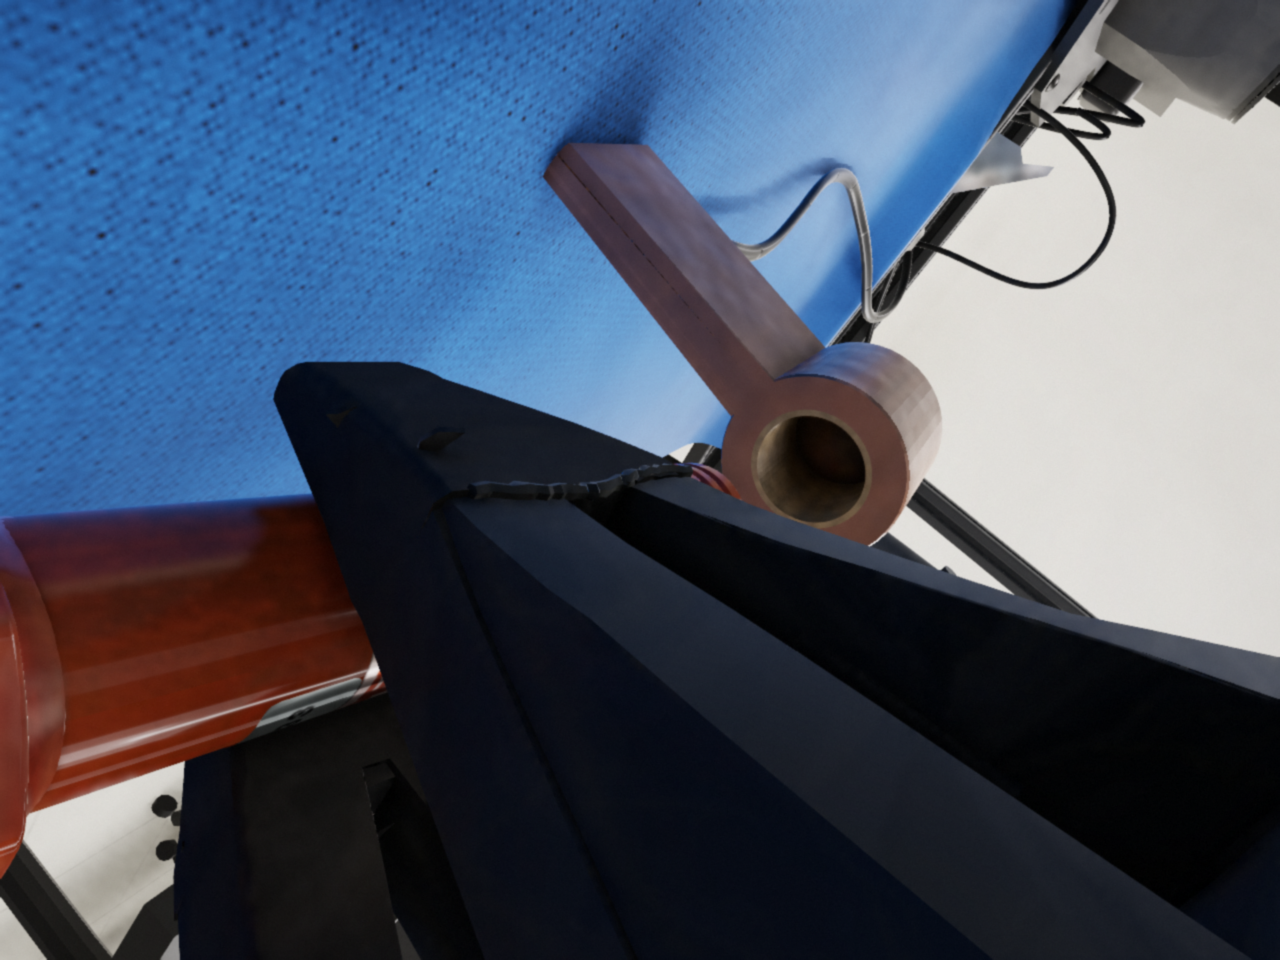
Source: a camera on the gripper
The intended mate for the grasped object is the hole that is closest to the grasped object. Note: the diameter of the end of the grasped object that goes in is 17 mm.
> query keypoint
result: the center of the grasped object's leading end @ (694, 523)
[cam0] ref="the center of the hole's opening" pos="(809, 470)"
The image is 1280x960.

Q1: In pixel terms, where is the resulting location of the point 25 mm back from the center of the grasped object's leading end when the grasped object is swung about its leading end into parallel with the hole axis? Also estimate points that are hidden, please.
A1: (605, 598)
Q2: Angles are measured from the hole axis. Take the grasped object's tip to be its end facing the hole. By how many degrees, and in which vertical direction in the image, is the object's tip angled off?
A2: 14° down
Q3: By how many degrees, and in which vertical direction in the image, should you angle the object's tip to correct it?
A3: 14° up
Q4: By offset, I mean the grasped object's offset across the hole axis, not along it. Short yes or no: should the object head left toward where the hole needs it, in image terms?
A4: No
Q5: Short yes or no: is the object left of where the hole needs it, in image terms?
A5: Yes
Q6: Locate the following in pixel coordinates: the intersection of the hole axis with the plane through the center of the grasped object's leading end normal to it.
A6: (737, 541)
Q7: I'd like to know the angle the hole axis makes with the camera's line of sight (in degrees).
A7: 24
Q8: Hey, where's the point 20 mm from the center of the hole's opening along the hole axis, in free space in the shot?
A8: (769, 509)
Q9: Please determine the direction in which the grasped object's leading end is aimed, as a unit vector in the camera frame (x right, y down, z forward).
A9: [0.52, -0.05, 0.85]
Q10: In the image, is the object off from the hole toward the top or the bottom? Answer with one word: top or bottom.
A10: top
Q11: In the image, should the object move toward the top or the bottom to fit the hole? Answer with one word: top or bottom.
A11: bottom
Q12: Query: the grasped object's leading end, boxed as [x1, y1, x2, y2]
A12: [642, 462, 750, 584]
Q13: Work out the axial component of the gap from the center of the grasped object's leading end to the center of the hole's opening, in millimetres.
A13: 32.9
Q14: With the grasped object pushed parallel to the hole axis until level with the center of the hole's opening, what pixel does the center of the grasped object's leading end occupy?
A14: (773, 456)
